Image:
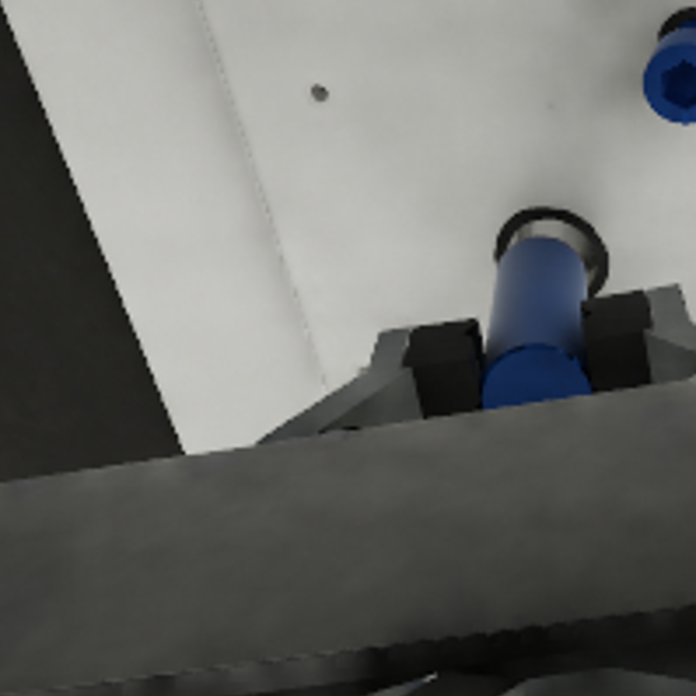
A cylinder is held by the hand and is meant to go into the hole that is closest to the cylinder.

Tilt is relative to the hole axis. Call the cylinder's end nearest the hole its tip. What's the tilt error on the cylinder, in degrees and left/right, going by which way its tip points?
6.7° left
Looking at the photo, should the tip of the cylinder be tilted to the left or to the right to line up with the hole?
To the right.
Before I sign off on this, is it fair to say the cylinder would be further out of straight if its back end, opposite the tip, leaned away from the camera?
No
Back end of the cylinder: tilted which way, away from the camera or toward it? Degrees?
Toward the camera, 14.7°
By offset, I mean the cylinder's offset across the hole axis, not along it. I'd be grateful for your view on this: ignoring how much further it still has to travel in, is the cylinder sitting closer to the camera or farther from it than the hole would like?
closer
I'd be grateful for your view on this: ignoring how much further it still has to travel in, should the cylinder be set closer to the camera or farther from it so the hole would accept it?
farther
